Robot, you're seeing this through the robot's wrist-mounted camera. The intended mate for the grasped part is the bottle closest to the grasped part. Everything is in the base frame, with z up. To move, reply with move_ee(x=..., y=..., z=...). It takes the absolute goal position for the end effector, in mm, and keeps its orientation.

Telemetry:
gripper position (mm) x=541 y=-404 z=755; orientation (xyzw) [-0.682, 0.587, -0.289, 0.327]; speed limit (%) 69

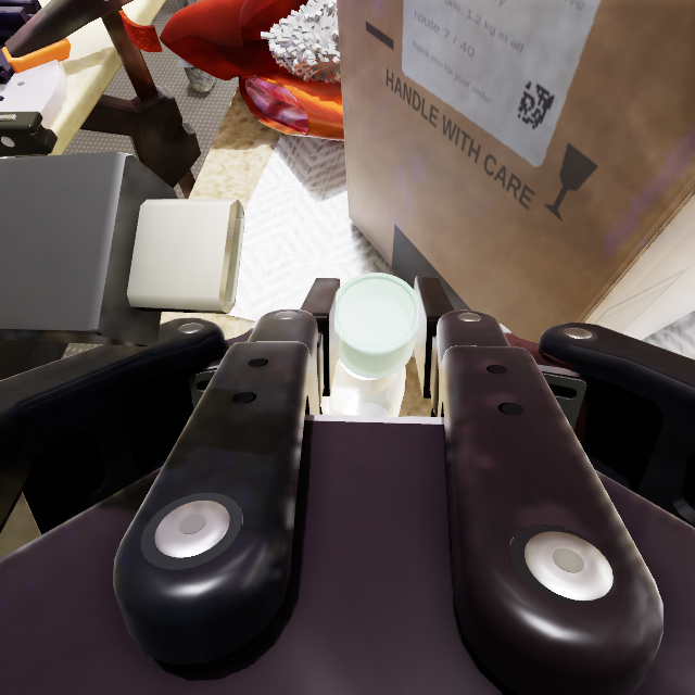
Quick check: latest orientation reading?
[-0.682, 0.587, -0.289, 0.327]
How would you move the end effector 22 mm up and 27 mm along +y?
move_ee(x=541, y=-377, z=777)
